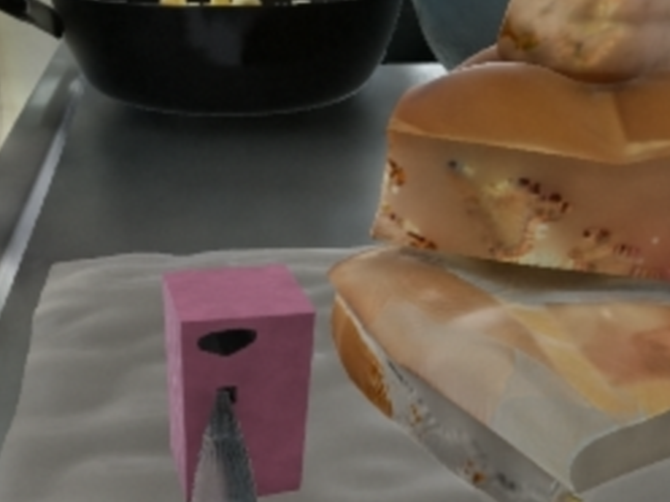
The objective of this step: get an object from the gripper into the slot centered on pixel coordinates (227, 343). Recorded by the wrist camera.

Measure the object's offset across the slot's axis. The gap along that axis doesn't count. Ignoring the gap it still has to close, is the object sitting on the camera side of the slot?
No
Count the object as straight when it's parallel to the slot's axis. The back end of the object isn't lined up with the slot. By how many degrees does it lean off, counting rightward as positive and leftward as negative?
-12°
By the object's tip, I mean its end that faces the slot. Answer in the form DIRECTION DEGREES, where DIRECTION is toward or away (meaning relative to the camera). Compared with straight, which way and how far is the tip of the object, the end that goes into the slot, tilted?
toward 3
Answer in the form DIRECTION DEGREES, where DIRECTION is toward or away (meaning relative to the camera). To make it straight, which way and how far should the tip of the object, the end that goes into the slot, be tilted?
away 3
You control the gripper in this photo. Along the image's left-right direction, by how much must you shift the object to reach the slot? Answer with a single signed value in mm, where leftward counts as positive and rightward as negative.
-6.1 mm
